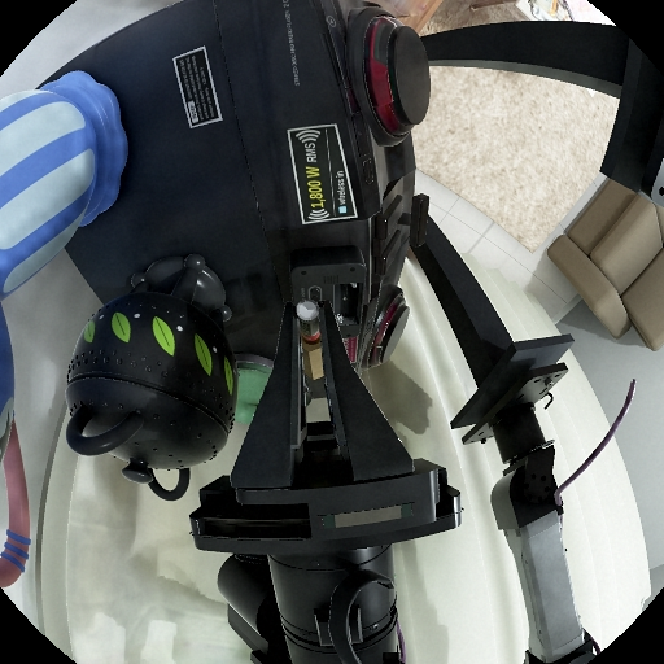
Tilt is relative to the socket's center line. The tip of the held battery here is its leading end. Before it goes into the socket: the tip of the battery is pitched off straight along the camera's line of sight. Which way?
Away from the lens
